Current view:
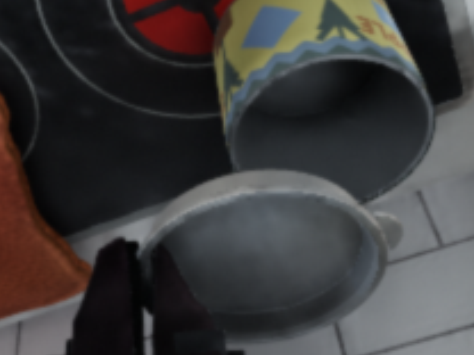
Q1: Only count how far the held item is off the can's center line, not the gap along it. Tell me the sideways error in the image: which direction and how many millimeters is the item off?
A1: Left, 27 mm
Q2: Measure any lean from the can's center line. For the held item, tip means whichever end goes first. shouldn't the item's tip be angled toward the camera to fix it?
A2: no
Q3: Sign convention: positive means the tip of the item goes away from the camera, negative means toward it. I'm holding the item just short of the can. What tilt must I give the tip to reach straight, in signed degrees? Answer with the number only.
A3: 3
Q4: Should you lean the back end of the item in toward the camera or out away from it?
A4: toward
